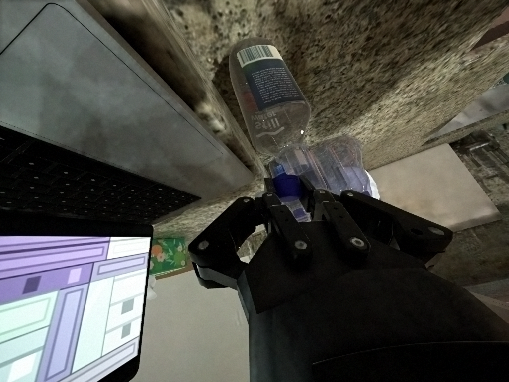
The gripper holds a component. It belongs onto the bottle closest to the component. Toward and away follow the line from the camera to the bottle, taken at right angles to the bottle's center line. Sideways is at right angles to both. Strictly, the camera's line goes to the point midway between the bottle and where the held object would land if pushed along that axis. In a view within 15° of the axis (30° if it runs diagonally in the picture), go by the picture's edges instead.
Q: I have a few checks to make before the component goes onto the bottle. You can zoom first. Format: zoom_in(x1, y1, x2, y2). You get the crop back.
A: zoom_in(230, 130, 330, 230)
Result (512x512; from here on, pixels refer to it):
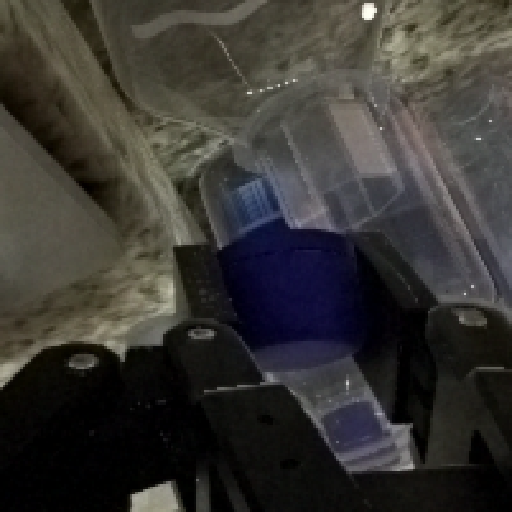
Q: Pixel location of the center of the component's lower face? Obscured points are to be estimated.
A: [278, 258]
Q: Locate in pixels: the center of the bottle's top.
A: [346, 206]
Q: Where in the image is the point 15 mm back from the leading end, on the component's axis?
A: [288, 329]
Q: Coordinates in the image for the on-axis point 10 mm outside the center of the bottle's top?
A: [365, 251]
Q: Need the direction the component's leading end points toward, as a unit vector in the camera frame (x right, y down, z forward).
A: [-0.06, -0.95, 0.32]
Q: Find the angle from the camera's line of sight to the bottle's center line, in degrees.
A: 67
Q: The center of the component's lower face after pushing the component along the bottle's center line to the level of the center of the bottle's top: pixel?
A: [273, 244]
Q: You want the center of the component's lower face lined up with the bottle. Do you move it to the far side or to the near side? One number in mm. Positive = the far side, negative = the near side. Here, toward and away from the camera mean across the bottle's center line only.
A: -3.5
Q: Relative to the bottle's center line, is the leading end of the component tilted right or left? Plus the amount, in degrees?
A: 13° right
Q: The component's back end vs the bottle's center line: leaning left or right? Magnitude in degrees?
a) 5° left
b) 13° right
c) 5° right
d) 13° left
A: d
